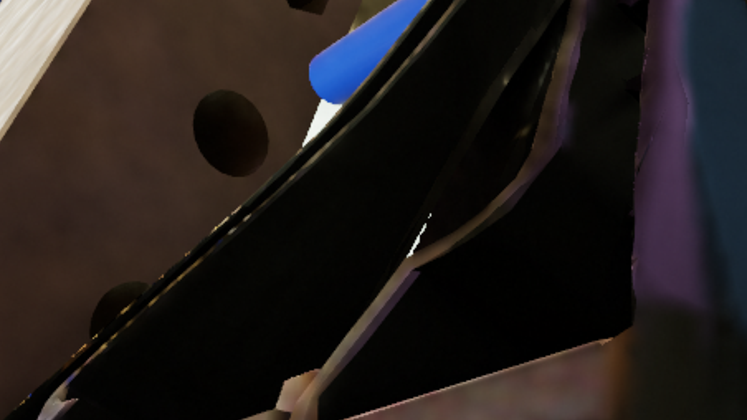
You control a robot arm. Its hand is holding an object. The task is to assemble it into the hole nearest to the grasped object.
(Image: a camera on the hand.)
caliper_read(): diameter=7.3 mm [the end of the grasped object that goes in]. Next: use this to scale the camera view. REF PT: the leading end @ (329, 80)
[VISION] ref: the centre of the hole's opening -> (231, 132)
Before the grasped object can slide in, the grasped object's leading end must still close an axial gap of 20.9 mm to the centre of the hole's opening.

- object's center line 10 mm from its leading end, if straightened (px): (389, 50)
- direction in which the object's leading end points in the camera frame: [-0.68, 0.41, 0.61]
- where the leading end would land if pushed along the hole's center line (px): (221, 135)
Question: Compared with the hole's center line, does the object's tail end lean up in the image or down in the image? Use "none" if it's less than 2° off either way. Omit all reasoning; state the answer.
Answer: up
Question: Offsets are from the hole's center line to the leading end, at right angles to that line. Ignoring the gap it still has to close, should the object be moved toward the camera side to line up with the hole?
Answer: No
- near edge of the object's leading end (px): (311, 89)
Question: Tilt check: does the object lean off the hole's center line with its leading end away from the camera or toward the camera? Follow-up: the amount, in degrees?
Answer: 0°
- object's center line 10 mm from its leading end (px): (386, 44)
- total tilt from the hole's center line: 4°
